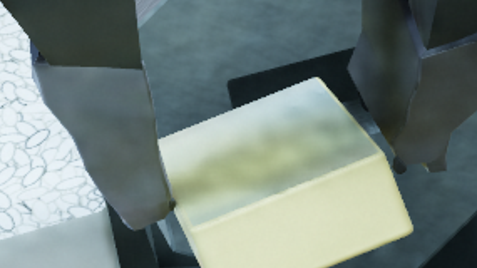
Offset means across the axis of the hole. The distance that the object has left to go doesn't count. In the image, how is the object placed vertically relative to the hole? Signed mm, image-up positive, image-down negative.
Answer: -4.8 mm

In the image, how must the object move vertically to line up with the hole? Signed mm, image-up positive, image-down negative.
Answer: +4.8 mm

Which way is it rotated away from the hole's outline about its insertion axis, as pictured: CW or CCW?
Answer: CCW

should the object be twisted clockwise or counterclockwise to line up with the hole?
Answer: clockwise

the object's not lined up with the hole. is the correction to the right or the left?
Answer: to the right

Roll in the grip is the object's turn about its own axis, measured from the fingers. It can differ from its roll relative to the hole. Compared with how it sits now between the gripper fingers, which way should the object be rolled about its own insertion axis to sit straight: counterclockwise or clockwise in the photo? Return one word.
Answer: clockwise

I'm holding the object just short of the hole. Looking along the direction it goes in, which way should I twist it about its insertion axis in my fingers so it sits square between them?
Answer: Clockwise
